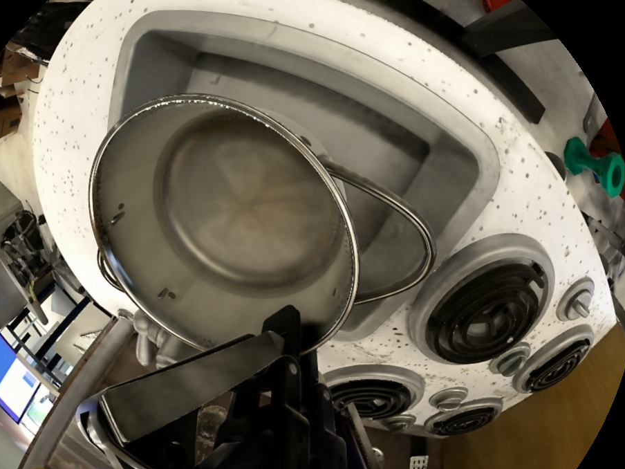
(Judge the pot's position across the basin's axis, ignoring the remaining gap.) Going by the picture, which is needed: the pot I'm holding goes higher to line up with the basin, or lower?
higher
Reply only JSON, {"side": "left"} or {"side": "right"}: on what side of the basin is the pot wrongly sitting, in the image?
{"side": "left"}
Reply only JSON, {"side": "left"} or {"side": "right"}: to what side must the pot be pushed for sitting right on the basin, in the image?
{"side": "right"}
